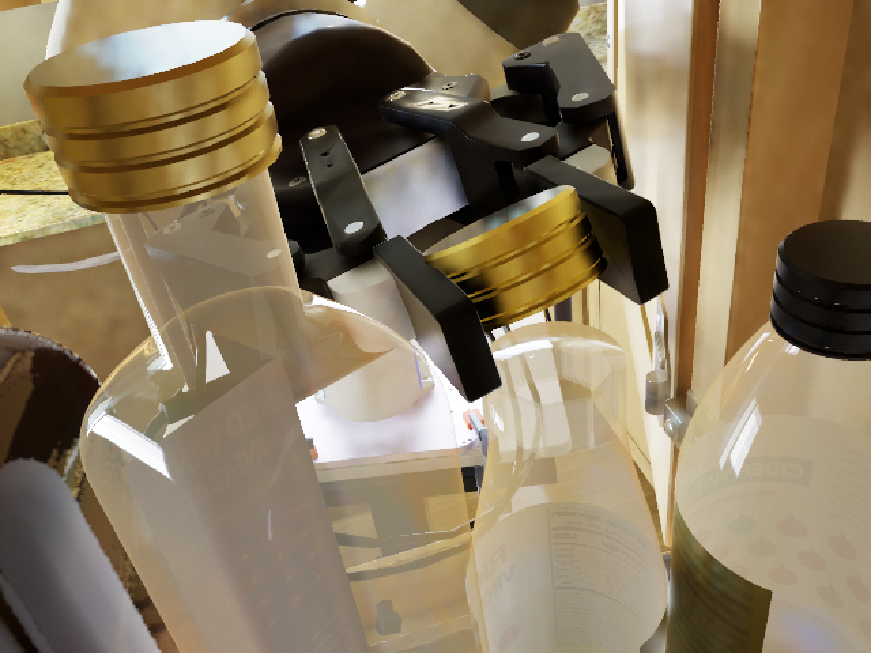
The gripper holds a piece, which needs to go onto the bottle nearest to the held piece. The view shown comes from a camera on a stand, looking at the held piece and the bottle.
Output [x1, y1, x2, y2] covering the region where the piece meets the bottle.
[360, 170, 670, 480]
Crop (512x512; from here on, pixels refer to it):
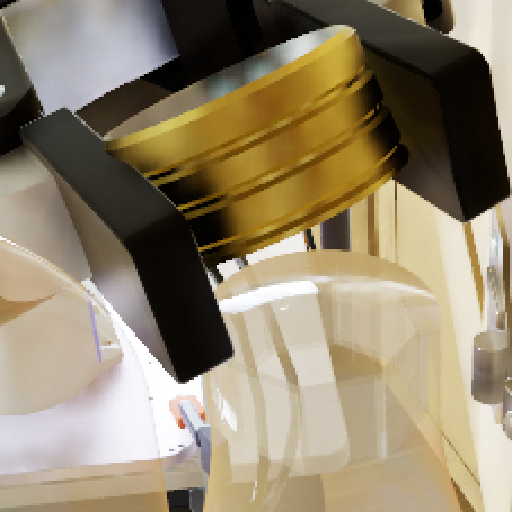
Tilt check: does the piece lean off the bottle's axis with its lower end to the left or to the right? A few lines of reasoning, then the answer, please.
Lower end at (280,210)
10 mm back along its center line: (247,138)
If it were straight, that would be at (275,141)
The difference has a component of 28.5 px to the left
At about 8.26 px/mm, that's 28.5 / 8.26 = 3.5 mm
Its rear end leans asin(3.5 / 10) = 20° that way, so its lower end points to the right
Answer: Right
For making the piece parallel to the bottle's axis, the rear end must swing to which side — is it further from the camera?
No
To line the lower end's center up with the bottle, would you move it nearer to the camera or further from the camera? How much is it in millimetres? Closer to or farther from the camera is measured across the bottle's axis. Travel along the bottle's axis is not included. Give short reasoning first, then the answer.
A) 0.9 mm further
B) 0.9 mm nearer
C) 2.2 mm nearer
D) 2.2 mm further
Lower end at (280,210), bottle at (317,317)
Gap along the axis ≈ 18.9 mm
Pushed straight on, it lands at (289,329)
Its miss has a component of 9.9 px nearer to the camera
Scale that way ≈ 4.6 px/mm
Offset = 9.9 / 4.6 = 2.2 mm
Answer: D
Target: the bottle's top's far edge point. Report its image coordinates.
(312,249)
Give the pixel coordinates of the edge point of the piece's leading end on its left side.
(157,264)
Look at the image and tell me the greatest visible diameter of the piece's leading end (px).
276 px
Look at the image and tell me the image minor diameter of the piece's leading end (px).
54 px
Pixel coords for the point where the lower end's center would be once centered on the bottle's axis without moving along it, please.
(310,199)
